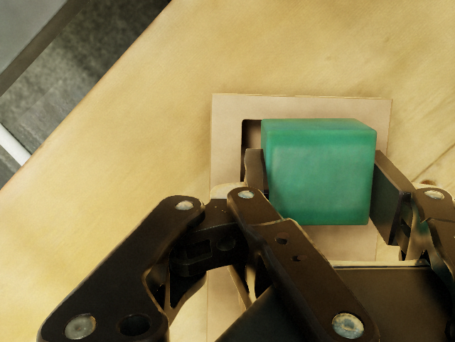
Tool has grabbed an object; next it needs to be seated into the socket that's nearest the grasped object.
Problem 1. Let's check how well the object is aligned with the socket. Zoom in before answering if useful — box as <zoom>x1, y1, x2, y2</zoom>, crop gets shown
<zoom>190, 40, 400, 250</zoom>
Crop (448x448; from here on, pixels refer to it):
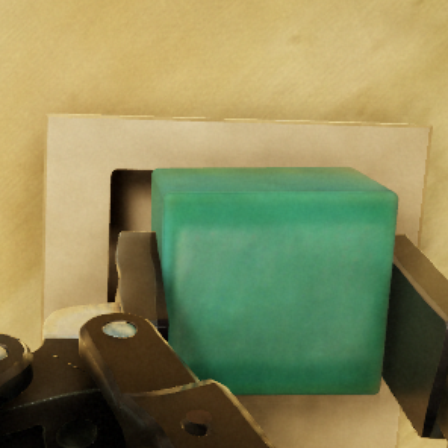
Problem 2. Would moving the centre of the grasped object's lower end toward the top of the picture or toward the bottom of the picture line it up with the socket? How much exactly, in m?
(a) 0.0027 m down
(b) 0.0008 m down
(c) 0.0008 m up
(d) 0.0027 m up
a
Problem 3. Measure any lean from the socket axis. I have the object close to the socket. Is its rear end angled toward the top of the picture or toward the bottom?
Bottom
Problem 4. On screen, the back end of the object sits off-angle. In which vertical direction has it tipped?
Down
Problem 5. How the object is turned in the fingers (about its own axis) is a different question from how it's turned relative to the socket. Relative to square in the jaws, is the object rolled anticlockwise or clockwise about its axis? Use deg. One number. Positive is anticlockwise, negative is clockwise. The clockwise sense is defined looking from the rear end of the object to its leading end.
0
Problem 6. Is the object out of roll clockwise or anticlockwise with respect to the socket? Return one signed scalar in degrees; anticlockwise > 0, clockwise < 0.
2
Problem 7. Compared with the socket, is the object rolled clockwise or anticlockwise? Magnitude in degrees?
anticlockwise, 2°
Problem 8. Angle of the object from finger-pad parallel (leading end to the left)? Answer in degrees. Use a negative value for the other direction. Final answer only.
0
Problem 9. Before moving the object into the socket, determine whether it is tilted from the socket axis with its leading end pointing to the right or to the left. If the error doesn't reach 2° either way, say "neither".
left
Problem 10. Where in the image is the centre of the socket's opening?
x=207, y=266
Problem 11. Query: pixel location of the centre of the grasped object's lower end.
x=247, y=258
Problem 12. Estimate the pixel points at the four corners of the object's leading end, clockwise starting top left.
x=151, y=166, x=353, y=165, x=338, y=344, x=147, y=345
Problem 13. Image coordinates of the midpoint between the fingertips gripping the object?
x=254, y=273
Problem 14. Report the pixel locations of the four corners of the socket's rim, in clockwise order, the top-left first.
x=110, y=168, x=316, y=175, x=301, y=361, x=104, y=353
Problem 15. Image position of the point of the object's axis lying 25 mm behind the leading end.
x=275, y=295
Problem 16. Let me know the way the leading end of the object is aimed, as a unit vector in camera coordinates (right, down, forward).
[-0.01, -0.28, 0.96]
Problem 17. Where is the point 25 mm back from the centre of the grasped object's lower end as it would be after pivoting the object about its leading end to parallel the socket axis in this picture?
x=268, y=283
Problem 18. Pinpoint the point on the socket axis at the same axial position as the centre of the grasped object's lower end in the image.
x=209, y=270
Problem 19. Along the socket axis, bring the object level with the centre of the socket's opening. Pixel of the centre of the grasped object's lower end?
x=244, y=254
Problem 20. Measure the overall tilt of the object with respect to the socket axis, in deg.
6°
